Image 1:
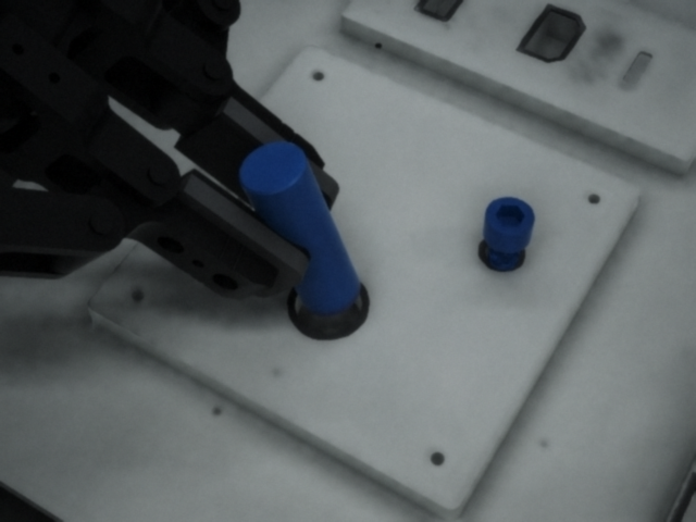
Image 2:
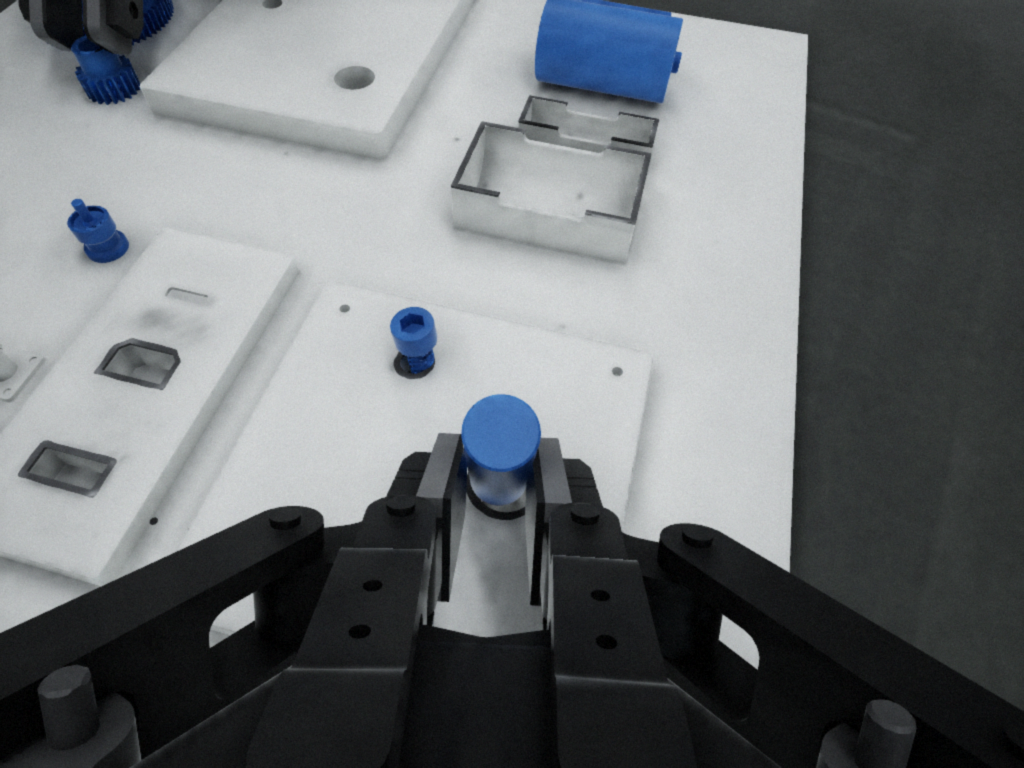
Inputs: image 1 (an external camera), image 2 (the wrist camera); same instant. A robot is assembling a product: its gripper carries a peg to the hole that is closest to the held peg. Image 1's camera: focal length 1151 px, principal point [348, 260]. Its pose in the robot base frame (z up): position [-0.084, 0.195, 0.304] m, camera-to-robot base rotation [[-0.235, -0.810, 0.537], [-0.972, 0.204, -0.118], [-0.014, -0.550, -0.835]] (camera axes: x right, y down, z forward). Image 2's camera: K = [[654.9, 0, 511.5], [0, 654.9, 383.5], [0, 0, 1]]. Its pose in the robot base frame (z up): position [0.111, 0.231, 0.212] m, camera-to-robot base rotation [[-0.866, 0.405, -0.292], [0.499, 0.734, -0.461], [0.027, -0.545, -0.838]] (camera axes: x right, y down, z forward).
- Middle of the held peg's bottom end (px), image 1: [331, 292]
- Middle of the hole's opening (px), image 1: [328, 304]
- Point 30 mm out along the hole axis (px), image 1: [325, 239]
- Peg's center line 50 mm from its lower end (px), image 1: [272, 166]
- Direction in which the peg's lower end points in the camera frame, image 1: [0.26, 0.59, 0.76]
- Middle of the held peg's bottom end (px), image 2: [499, 476]
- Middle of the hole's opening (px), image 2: [506, 482]
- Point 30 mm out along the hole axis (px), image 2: [508, 429]
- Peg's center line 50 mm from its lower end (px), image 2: [499, 431]
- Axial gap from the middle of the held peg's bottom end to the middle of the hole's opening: 3.2 mm
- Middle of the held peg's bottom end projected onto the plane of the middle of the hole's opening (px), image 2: [498, 481]
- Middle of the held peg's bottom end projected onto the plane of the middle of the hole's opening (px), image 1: [331, 298]

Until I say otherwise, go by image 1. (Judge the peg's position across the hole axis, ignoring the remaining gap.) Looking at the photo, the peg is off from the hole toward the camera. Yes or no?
No

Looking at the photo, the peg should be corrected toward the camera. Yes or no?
Yes

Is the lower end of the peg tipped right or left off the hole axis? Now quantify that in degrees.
Right, 14°

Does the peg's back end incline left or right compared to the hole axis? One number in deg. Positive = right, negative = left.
-14

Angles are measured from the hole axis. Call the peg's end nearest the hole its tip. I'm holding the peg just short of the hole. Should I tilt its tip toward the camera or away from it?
Away from the camera.

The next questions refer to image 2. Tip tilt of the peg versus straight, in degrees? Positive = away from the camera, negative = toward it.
+15°

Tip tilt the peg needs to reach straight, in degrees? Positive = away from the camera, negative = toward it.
-15°
